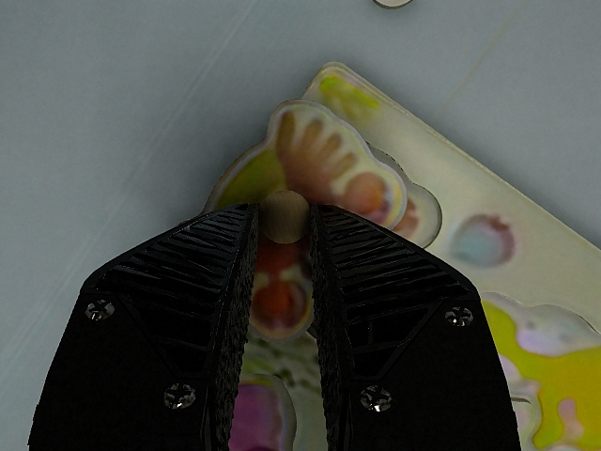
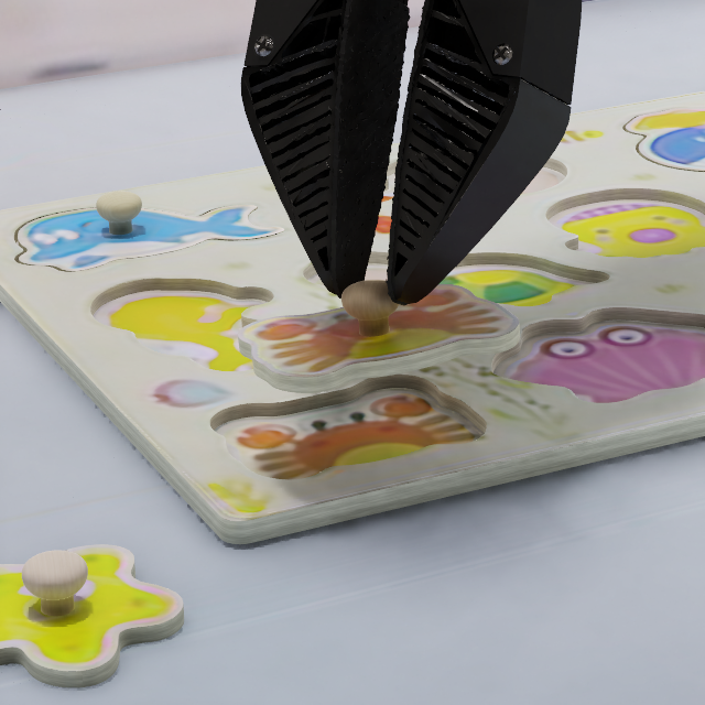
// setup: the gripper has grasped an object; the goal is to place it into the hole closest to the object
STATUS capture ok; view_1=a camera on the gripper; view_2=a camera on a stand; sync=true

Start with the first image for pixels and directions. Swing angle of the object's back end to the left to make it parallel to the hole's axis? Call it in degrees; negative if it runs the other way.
5
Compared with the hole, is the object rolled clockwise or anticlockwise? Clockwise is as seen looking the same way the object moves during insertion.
Clockwise
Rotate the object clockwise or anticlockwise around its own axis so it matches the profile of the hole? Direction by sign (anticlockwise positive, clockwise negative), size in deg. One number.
3
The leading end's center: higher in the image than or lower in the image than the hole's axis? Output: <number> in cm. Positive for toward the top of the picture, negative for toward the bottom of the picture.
0.81
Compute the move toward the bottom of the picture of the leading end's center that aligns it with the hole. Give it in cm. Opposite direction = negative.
0.81
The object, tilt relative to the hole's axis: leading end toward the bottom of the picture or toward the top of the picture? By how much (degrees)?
1 deg up
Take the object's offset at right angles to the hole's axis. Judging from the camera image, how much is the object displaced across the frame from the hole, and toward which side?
13.2 mm toward the left
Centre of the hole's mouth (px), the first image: (339, 244)
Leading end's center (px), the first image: (288, 222)
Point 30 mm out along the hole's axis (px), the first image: (338, 255)
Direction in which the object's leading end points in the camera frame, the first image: [-0.03, -0.08, 1.00]
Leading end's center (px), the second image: (376, 343)
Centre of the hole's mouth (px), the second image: (346, 423)
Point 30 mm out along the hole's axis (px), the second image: (342, 304)
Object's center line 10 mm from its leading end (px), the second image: (372, 301)
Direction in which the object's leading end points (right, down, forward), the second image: [0.10, 0.94, 0.33]
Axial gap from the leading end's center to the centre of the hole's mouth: 2.57 cm
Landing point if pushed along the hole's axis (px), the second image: (379, 447)
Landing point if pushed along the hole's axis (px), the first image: (295, 217)
